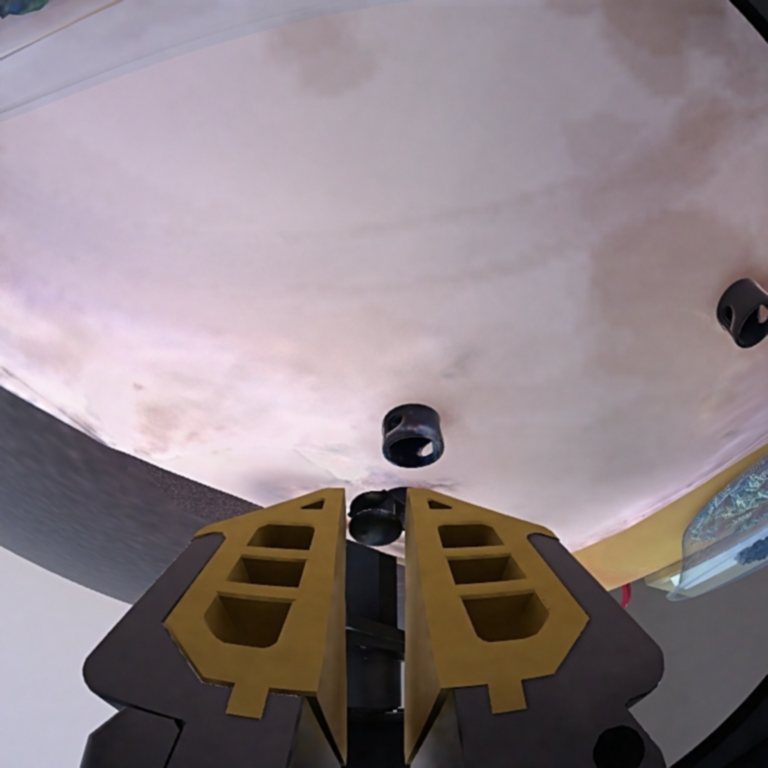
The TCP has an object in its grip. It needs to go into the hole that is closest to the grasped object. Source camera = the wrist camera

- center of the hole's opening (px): (413, 452)
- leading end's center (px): (375, 508)
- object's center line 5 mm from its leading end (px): (375, 523)
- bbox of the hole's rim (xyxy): [387, 436, 438, 466]
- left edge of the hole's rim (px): (387, 452)

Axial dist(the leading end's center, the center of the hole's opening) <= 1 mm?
no
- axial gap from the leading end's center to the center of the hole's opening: 13 mm
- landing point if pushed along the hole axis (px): (376, 466)
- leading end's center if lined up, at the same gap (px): (415, 496)

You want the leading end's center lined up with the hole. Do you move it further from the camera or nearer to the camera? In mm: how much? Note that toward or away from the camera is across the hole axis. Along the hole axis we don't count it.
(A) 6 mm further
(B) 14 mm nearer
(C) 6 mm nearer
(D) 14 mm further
C

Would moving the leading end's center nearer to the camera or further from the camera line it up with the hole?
nearer

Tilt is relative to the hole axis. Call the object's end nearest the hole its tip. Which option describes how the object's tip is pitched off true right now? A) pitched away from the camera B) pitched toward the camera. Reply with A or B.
A

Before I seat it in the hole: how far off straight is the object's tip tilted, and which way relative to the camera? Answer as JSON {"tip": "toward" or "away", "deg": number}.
{"tip": "away", "deg": 16}
